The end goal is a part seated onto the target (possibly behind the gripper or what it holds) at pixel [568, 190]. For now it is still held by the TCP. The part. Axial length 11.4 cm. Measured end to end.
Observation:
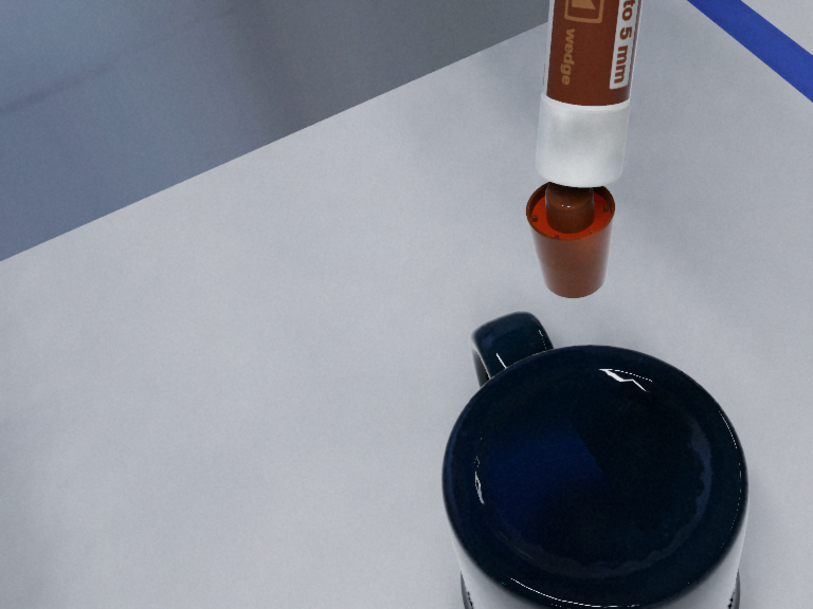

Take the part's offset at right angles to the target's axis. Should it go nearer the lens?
Yes

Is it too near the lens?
No

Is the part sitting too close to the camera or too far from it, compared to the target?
Too far

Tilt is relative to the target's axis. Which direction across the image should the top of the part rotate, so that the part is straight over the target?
Left

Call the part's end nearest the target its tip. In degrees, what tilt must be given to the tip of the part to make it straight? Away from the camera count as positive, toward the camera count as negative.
+22°

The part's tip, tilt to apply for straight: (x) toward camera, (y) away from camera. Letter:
y

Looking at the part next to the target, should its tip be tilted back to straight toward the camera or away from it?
Its tip should be tilted back away from the camera.

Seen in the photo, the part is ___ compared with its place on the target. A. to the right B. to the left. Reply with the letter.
A

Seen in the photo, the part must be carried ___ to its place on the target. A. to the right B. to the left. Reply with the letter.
B
